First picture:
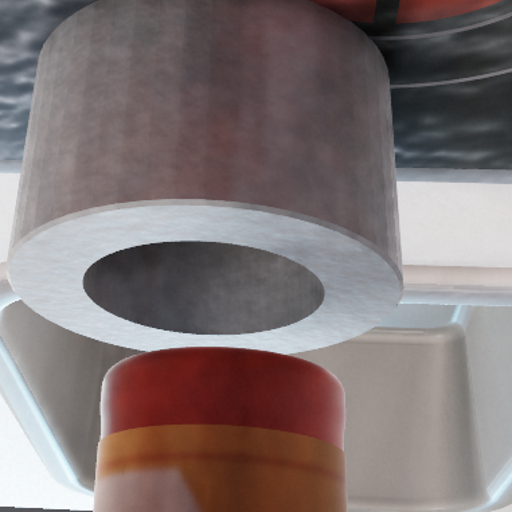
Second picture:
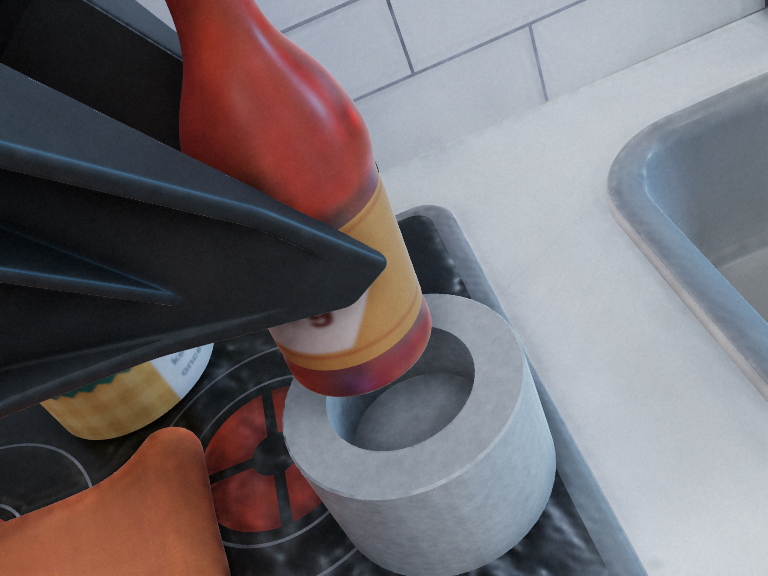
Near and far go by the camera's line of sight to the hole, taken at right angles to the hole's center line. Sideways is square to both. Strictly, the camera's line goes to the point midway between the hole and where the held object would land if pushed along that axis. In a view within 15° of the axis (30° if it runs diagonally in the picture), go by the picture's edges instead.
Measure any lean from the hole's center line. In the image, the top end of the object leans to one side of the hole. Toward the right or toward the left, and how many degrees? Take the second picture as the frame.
Toward the right, 3°
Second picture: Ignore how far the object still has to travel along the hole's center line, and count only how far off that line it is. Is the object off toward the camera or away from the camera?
away from the camera
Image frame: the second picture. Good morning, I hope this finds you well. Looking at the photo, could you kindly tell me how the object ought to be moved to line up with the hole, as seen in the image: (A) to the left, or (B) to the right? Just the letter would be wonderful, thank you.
B
